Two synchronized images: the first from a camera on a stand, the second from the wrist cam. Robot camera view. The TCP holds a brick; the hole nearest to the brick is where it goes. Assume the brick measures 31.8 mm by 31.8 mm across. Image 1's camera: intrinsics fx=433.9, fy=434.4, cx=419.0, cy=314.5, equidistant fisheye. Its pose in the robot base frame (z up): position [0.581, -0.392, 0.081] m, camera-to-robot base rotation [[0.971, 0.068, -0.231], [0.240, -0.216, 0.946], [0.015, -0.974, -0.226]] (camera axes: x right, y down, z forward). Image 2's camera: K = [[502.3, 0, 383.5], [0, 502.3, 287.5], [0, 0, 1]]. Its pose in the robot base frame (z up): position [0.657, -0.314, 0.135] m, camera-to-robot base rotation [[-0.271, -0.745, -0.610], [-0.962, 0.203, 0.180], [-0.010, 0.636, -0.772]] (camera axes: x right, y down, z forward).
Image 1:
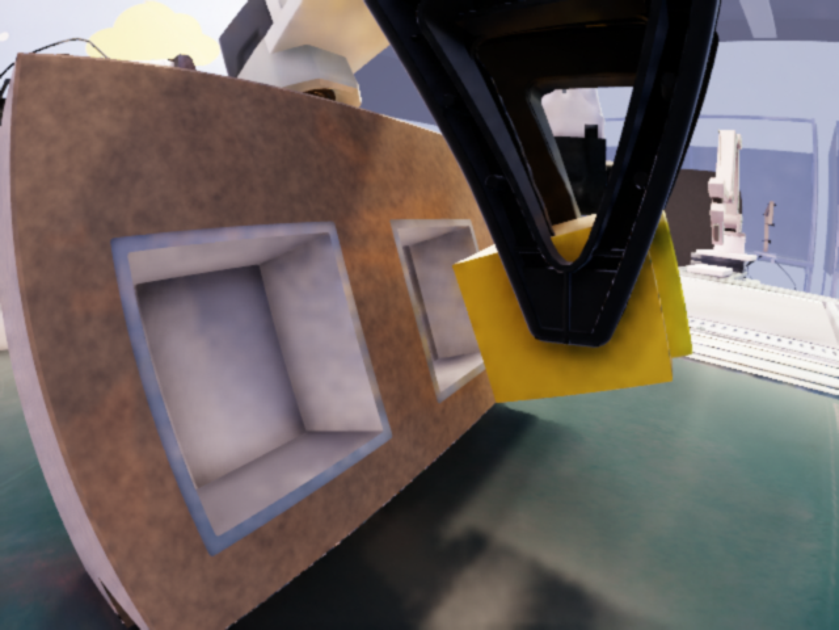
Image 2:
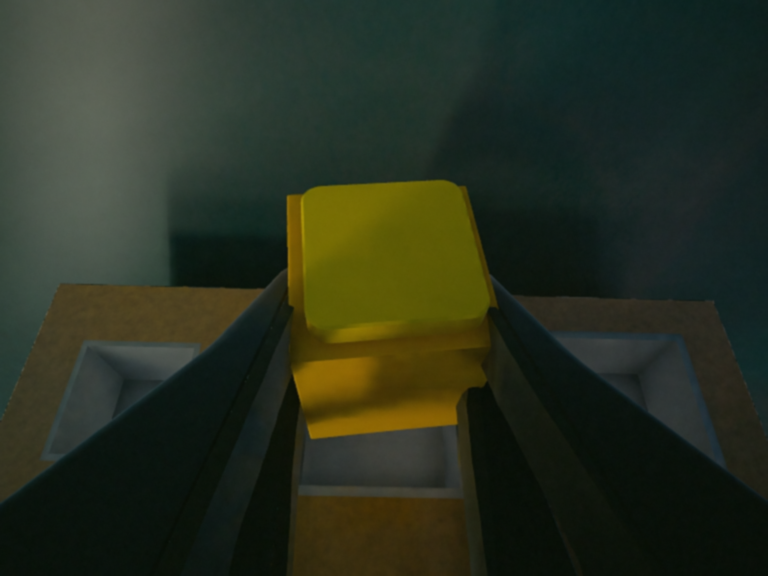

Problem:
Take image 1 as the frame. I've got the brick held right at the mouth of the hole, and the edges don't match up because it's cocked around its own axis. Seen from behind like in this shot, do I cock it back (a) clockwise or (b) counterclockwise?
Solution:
a
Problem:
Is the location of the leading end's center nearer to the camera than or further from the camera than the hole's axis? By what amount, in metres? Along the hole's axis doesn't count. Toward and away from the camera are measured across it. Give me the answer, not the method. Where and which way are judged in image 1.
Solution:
0.000 m
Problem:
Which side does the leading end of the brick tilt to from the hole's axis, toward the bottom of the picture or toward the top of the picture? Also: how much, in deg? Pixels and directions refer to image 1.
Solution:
0.3° down
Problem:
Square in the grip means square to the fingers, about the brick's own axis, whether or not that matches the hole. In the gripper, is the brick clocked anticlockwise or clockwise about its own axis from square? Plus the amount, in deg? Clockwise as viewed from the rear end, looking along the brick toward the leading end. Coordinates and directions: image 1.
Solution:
7.2° anticlockwise
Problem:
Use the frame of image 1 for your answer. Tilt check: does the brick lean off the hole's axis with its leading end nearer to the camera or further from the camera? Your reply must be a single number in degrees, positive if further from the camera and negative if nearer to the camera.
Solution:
1.1
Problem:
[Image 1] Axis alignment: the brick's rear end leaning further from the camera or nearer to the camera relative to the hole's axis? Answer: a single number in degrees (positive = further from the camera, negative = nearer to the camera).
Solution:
-1.1
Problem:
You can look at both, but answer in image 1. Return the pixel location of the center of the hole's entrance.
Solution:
x=457, y=297
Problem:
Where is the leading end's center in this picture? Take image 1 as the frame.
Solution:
x=500, y=313
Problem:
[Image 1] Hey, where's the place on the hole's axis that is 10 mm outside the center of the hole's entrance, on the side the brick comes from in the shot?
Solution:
x=492, y=289
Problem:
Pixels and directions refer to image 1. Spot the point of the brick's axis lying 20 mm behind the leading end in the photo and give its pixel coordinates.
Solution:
x=579, y=297
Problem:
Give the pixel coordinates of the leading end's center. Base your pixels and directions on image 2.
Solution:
x=379, y=361
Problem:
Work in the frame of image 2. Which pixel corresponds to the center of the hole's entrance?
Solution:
x=376, y=403
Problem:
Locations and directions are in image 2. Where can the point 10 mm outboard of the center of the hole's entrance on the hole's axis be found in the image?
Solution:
x=376, y=387
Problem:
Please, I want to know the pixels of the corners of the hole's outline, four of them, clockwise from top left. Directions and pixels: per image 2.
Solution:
x=304, y=331, x=450, y=335, x=459, y=488, x=288, y=484
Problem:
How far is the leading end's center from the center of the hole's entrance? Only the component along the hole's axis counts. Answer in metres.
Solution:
0.011 m
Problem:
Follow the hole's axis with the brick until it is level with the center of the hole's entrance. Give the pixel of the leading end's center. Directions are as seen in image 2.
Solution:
x=378, y=379
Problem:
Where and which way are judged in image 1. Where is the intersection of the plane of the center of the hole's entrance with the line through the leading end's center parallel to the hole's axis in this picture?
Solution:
x=462, y=321
